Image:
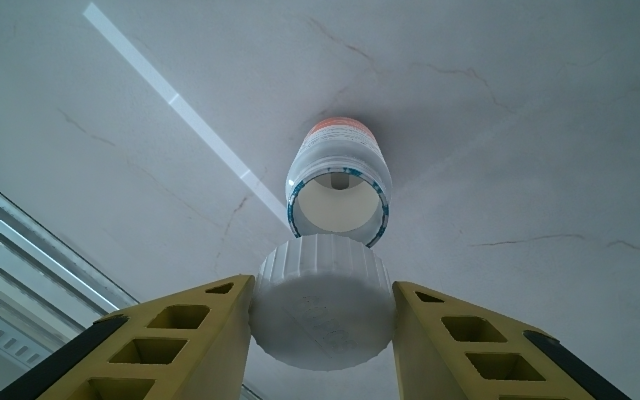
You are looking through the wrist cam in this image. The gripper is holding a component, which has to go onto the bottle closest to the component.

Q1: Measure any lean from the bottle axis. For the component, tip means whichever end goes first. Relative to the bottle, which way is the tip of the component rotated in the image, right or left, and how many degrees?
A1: Left, 3.6 degrees
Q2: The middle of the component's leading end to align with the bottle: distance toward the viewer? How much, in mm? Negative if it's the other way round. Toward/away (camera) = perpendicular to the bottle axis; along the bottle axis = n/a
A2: 16
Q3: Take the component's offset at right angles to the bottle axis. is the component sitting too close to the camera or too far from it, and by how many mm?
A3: too far from the camera, 16 mm
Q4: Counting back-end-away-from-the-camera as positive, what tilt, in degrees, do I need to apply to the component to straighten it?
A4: -4.7 degrees
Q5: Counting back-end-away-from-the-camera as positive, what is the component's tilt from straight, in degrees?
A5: 4.7 degrees
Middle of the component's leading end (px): (322, 287)
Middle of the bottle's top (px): (337, 216)
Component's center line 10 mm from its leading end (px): (322, 312)
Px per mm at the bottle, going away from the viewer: 2.6
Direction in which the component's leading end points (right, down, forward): [0.01, -0.49, 0.87]
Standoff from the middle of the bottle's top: 18 mm
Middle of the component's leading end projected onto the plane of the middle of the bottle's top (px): (325, 254)
